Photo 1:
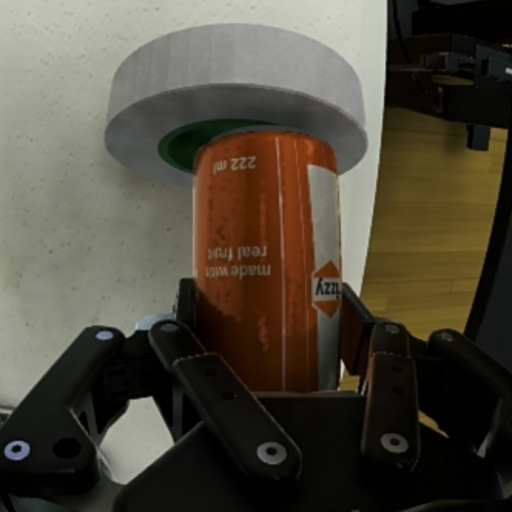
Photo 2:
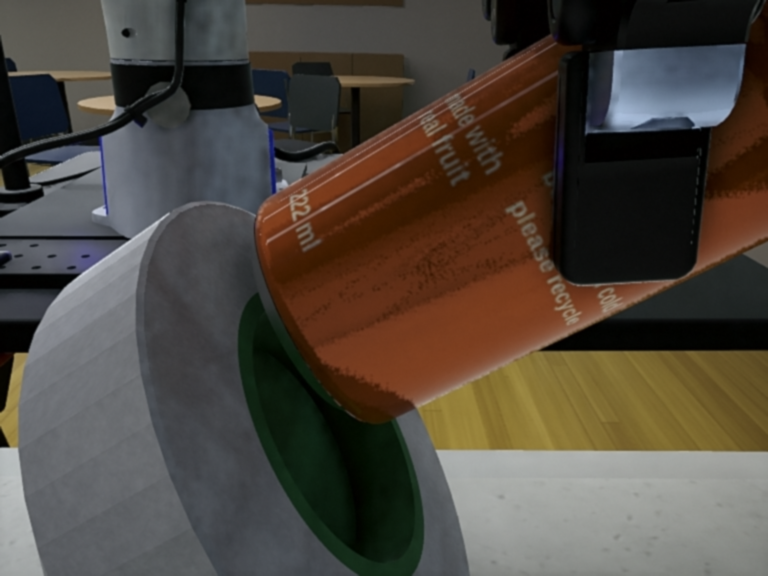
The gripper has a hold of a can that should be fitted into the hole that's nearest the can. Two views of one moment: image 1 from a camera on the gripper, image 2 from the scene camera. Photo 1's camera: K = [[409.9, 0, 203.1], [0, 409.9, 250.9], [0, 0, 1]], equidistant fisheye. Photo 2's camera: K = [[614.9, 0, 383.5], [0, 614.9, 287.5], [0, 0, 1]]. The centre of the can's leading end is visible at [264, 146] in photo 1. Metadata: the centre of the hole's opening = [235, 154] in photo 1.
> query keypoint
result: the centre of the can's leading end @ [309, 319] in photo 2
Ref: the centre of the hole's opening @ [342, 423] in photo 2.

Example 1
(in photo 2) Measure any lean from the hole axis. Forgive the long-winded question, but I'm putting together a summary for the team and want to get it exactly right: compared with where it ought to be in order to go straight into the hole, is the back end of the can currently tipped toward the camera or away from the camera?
Away

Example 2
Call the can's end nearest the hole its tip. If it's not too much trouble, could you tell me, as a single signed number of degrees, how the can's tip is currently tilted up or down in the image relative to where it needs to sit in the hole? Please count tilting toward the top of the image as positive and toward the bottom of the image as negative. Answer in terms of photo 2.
+2.7°

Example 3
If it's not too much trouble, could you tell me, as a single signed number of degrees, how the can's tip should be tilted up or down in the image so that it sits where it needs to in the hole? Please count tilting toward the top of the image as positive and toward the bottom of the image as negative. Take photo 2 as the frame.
-2.7°
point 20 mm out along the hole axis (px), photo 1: [235, 195]
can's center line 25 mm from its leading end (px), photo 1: [266, 206]
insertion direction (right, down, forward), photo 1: [0.04, -0.99, 0.16]
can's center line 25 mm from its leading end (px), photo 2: [403, 270]
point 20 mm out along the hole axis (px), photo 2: [415, 384]
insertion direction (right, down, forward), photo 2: [-0.83, 0.49, 0.24]
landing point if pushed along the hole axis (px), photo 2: [292, 330]
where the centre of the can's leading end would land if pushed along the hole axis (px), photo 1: [264, 135]

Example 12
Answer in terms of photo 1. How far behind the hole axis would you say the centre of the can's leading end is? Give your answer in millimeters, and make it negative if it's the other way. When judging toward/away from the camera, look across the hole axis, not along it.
-21
